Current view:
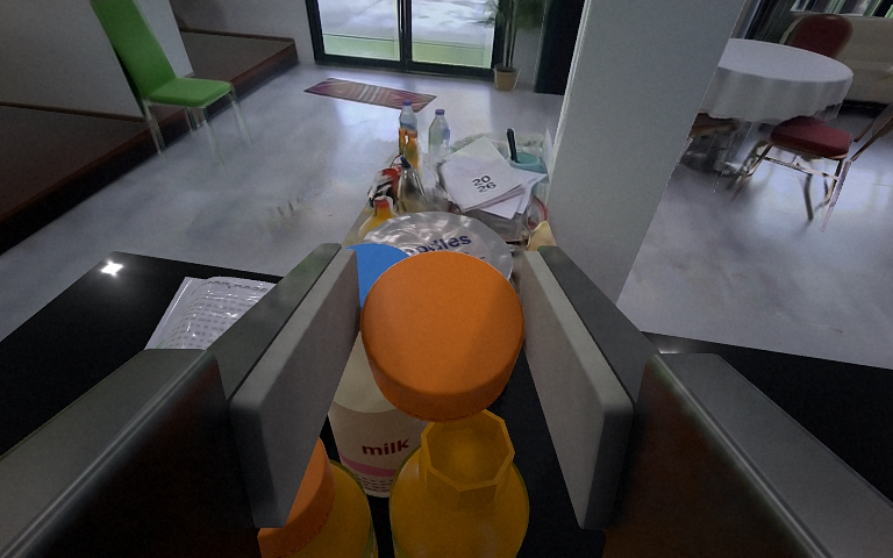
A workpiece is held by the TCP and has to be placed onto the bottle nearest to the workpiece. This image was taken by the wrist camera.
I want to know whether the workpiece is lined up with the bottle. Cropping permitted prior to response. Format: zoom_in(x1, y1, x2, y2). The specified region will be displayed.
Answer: zoom_in(260, 208, 610, 558)
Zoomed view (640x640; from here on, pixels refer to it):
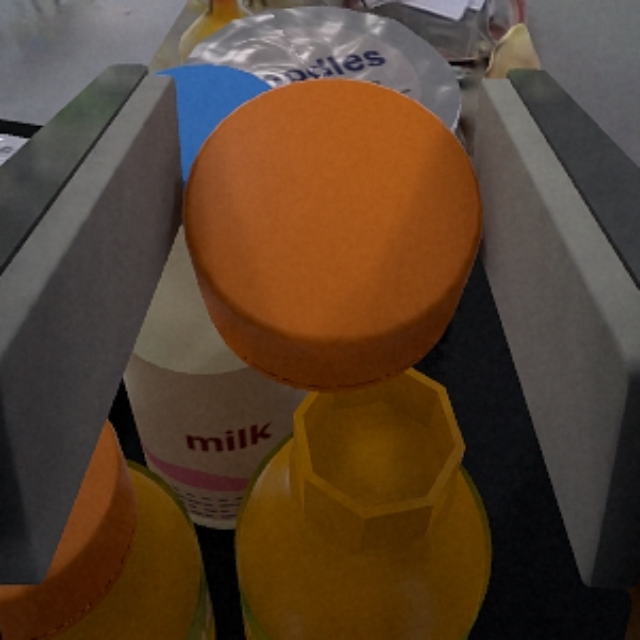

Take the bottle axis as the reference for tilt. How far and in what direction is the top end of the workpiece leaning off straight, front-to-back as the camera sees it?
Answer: 16° toward the camera

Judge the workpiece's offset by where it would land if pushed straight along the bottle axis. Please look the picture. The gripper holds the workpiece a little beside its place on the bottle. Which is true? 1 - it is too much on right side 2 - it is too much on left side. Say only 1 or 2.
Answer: 2

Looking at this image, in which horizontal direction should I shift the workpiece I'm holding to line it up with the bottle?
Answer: To the right.

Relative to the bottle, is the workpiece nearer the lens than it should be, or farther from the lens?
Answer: Farther

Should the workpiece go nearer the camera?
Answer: Yes

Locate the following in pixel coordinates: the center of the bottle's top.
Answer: (378, 430)

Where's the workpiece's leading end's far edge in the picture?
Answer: (345, 149)

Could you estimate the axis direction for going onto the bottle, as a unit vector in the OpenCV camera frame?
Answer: [-0.04, 0.75, 0.67]

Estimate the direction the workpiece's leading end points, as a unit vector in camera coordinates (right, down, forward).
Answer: [-0.03, 0.53, 0.84]

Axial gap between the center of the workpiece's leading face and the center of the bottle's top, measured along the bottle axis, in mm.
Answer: 39 mm

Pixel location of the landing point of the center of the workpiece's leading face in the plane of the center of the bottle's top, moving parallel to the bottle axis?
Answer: (323, 417)

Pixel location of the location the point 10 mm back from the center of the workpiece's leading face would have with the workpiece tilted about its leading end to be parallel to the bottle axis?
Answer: (333, 205)
